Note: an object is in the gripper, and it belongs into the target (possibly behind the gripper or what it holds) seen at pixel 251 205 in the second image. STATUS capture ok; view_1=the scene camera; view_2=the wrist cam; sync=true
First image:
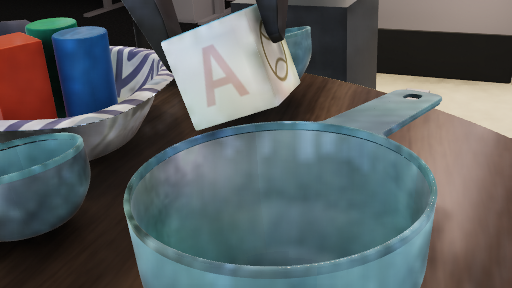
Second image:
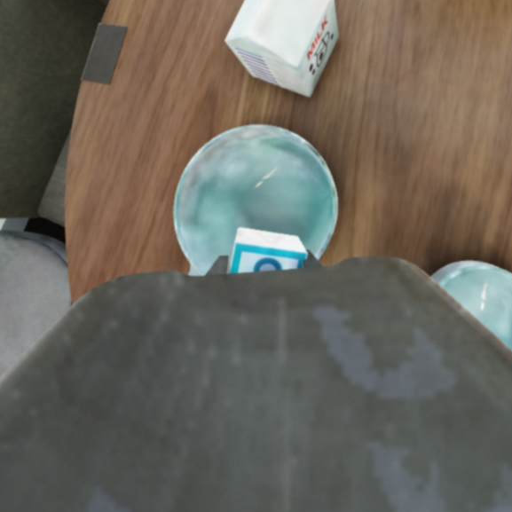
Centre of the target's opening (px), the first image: [278, 178]
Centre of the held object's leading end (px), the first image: [250, 106]
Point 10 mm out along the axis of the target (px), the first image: [277, 147]
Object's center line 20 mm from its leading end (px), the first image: [228, 49]
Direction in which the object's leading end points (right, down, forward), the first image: [0.35, 0.91, 0.21]
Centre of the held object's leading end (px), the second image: [263, 262]
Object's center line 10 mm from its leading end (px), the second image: [263, 268]
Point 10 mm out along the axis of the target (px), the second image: [245, 205]
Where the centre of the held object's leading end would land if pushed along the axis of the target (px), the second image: [270, 259]
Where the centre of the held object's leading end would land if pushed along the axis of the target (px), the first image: [252, 140]
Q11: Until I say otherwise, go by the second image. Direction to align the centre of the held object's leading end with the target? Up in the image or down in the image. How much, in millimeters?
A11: 28.6 mm up
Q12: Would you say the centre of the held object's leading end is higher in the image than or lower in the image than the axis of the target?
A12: Lower
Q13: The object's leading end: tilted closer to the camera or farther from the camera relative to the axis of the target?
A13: Farther
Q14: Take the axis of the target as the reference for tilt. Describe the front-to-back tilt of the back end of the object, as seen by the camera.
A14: Leaning toward the camera
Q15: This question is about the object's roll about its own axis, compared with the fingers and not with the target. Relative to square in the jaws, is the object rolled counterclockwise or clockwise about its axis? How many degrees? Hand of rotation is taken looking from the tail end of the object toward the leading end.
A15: 12° clockwise
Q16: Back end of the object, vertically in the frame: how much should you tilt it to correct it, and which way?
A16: 12°, up
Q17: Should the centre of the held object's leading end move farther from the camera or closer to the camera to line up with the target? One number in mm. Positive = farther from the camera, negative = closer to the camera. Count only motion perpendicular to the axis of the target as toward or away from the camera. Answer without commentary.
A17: +6.4
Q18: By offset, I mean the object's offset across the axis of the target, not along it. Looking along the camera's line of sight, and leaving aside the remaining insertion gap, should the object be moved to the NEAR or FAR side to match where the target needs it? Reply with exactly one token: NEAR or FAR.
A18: FAR
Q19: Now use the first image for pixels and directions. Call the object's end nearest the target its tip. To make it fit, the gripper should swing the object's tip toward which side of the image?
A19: Left
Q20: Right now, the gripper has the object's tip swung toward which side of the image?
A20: Right
